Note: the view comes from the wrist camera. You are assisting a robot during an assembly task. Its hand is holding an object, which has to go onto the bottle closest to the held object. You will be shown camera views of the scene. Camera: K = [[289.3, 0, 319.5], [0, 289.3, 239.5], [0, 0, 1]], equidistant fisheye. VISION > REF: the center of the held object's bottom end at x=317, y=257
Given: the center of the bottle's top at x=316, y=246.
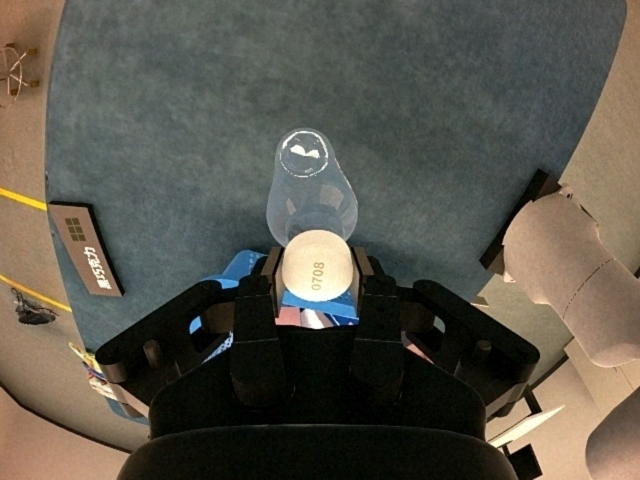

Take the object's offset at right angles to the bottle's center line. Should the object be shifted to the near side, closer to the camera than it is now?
Yes

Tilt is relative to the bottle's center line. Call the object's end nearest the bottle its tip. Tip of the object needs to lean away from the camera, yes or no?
No

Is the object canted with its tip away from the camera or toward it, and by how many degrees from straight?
Tip away from the camera, 3°

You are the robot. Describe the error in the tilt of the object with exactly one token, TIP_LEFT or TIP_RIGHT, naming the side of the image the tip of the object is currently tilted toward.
TIP_RIGHT

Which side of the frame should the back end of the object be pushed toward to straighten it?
Right
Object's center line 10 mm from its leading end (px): x=317, y=268
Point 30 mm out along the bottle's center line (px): x=322, y=283
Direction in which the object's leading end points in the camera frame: [-0.01, -0.53, 0.85]
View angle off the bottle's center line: 36°
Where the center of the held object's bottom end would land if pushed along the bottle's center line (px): x=316, y=252
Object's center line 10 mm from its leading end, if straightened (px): x=319, y=269
